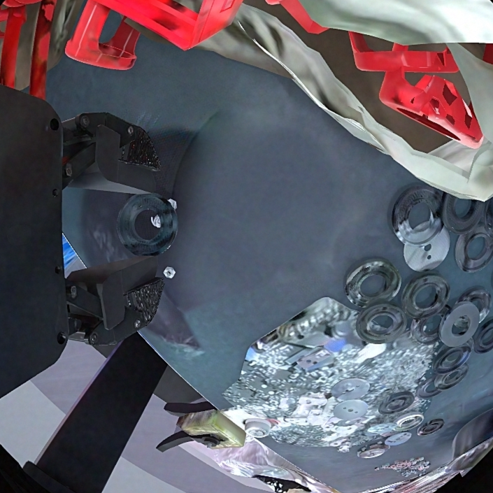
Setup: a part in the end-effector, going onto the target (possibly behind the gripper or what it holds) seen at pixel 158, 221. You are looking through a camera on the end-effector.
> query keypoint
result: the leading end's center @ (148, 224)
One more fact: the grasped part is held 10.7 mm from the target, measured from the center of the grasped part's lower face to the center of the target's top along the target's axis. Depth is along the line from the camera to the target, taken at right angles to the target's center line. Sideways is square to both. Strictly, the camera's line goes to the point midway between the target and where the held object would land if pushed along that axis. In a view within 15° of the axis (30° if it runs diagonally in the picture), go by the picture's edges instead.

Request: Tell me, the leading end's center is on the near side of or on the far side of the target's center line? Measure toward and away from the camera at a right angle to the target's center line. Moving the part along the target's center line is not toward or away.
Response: far side
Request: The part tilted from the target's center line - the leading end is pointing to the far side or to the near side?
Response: far side
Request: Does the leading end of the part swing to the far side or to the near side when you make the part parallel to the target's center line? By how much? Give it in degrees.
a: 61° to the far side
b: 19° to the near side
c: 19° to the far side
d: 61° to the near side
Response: b
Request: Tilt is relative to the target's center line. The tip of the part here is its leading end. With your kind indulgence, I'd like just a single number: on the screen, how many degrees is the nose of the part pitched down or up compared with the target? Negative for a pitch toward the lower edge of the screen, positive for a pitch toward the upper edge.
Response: -12°
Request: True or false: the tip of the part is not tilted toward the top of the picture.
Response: True
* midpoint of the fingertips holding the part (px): (154, 224)
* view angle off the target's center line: 34°
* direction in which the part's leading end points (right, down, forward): [0.02, -0.09, 1.00]
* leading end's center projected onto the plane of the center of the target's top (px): (155, 219)
